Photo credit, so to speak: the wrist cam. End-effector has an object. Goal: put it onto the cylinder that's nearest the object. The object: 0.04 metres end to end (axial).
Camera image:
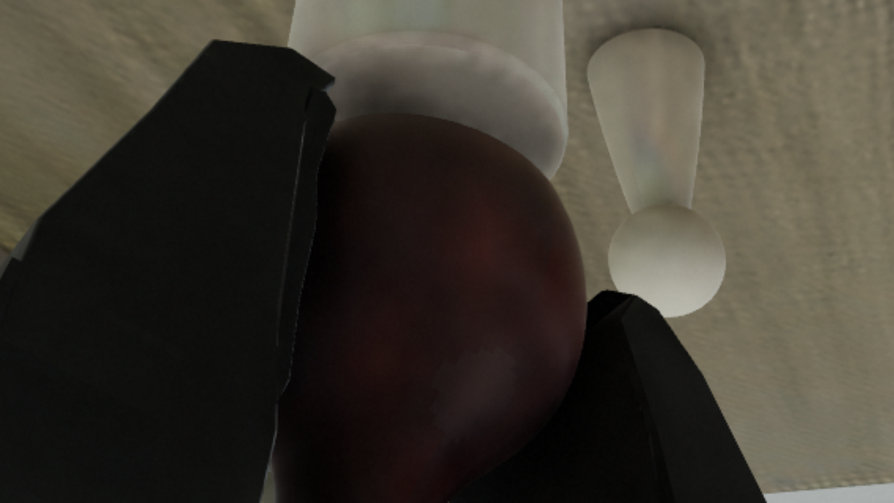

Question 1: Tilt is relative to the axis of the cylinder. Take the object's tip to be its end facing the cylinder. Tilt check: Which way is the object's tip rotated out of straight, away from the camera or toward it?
The tip is rotated 4.7° away from the camera.
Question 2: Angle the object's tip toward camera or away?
toward
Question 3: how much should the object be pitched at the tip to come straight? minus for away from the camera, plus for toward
+4.7°
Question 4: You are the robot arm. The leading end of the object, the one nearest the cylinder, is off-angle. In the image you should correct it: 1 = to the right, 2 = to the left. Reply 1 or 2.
2
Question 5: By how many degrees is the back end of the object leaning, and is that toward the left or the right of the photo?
7.5°, toward the left.
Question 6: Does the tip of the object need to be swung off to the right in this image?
No.
